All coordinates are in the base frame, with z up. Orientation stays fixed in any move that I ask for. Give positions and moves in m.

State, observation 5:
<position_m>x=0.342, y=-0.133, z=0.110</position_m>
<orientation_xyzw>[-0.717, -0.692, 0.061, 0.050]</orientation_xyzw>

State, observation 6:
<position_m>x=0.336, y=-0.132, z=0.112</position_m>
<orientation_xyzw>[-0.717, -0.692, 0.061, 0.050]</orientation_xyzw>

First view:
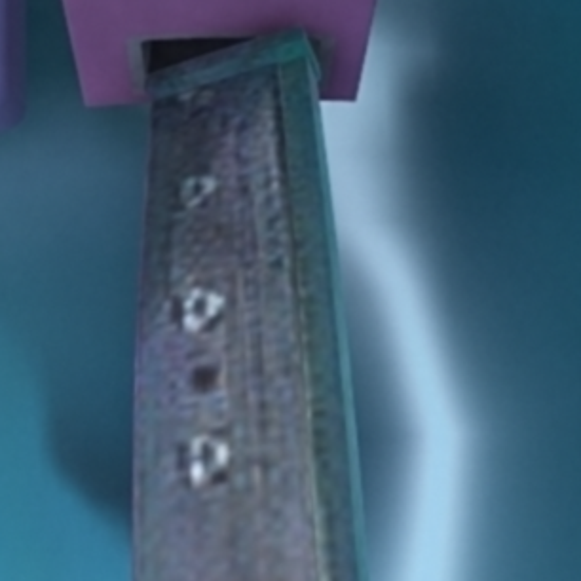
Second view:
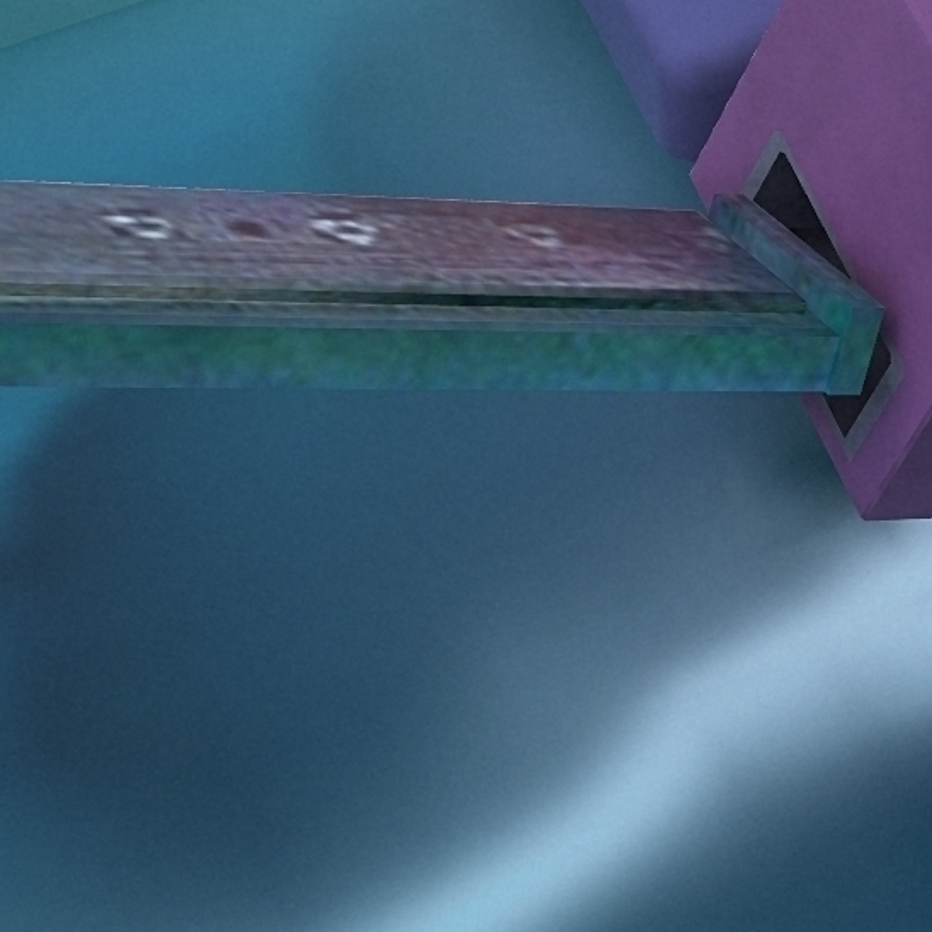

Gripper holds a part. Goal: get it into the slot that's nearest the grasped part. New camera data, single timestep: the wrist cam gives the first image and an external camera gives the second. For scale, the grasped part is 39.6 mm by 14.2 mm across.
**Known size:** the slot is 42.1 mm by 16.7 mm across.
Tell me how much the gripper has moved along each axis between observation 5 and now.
x=-0.006, y=0.001, z=0.002

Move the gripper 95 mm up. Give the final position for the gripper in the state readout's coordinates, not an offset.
x=0.336, y=-0.132, z=0.207
